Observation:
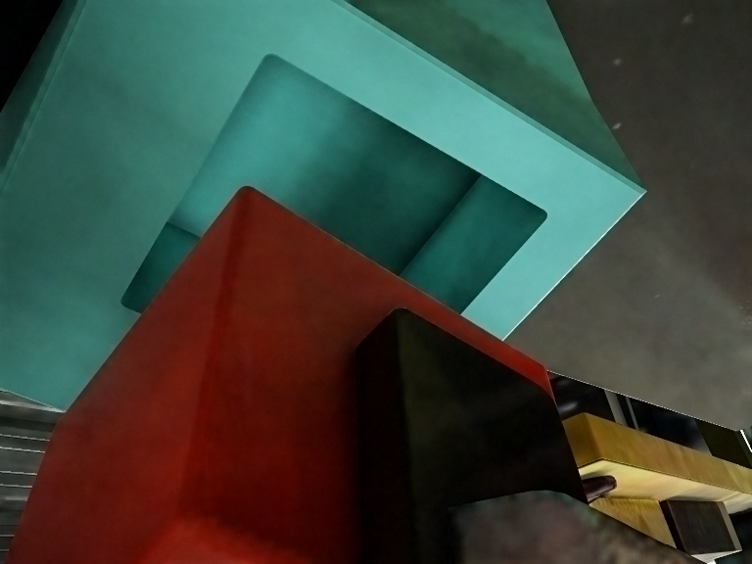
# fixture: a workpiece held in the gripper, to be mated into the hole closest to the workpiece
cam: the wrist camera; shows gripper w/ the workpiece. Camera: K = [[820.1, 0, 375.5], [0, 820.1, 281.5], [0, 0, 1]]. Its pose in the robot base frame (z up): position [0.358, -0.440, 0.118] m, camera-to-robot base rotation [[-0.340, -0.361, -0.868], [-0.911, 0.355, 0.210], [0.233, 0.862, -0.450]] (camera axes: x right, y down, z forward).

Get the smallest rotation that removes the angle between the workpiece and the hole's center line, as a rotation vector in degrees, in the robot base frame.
[1, -1, 0]
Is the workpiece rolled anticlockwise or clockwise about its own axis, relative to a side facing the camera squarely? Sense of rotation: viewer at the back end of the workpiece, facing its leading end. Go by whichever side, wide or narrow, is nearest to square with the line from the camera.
Clockwise
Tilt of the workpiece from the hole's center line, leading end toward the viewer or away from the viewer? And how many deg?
0 degrees
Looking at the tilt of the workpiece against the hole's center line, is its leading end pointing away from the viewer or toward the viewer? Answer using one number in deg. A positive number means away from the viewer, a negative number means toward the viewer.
0
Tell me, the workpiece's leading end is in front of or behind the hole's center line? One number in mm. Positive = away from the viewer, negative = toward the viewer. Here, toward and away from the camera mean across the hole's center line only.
4.4
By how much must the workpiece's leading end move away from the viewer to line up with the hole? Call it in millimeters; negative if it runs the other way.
-4.4
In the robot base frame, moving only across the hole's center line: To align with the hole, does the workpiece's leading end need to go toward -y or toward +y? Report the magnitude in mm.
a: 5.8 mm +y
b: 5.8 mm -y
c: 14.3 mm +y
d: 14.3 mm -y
b
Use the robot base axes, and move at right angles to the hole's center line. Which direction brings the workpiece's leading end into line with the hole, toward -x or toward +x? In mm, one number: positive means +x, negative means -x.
1.7
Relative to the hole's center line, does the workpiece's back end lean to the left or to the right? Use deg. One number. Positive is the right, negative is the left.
-1
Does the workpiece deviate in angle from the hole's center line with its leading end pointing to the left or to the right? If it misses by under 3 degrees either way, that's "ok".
ok
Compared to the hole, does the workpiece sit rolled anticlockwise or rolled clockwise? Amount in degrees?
5 degrees clockwise
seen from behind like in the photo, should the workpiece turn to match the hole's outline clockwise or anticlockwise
anticlockwise
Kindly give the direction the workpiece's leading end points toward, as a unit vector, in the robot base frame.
[-0.46, -0.01, -0.89]
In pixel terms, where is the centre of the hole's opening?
(329, 260)
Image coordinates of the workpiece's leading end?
(297, 395)
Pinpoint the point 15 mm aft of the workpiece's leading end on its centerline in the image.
(292, 487)
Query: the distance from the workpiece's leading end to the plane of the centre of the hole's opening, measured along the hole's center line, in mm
24.2
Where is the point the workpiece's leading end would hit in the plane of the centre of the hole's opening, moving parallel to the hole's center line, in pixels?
(300, 283)
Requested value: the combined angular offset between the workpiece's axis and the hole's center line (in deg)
1
